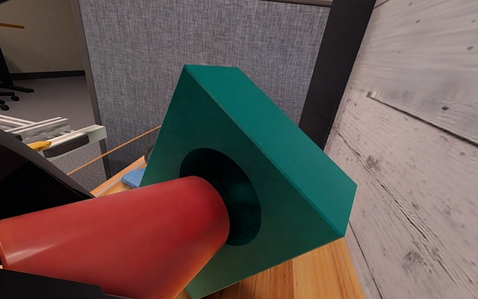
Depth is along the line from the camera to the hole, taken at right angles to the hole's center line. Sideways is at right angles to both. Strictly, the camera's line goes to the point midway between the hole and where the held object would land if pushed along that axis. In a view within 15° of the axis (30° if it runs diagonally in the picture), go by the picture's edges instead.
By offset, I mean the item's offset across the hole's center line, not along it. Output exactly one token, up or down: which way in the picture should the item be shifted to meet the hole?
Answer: up
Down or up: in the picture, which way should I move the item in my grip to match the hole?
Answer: up
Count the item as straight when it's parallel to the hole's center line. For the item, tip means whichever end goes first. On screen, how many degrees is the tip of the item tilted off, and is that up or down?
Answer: 5°, down
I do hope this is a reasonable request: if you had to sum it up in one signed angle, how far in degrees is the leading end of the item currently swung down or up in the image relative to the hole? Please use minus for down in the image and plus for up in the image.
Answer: -5°
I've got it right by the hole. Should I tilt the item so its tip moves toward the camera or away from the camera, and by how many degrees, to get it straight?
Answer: Tip toward the camera, 4°
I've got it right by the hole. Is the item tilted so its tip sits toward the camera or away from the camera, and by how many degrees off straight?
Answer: Tip away from the camera, 4°
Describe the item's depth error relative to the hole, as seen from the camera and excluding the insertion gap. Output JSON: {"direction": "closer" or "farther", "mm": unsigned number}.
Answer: {"direction": "farther", "mm": 10.3}
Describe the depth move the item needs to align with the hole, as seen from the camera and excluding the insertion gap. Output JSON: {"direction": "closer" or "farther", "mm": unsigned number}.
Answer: {"direction": "closer", "mm": 10.3}
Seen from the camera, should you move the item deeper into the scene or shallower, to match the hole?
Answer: Shallower
